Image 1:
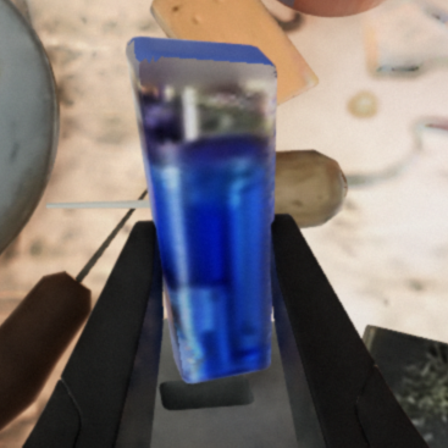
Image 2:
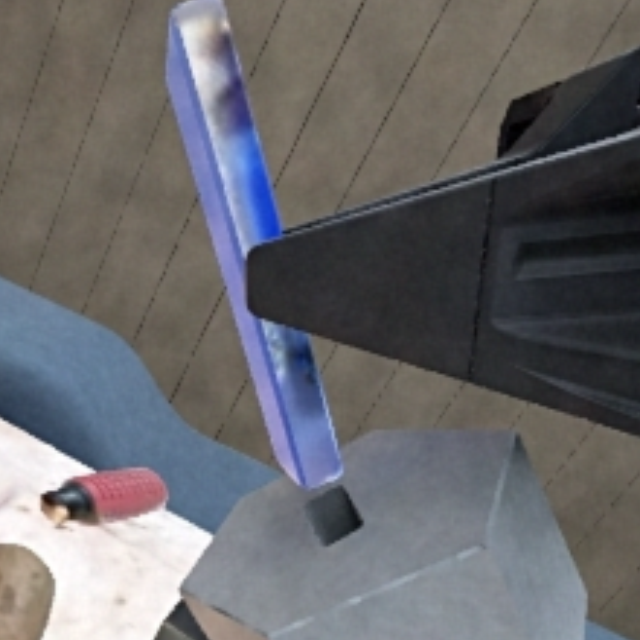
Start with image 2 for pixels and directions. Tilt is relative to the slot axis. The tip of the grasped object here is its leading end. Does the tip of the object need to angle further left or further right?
Further right

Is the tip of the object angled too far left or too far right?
Too far left

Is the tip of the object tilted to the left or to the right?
The tip is tilted to the left.

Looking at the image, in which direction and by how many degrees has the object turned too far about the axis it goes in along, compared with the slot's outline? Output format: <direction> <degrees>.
counterclockwise 8.1

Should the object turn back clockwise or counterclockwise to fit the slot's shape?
clockwise

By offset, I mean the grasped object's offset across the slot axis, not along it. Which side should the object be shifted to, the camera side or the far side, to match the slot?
The camera side, 4.5 mm.

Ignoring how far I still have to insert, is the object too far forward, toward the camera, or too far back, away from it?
It's too far back.

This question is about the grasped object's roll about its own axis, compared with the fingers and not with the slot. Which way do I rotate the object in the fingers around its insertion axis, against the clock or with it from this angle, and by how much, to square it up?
With the clock, 9.9°

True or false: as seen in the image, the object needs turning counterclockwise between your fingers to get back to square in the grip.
False
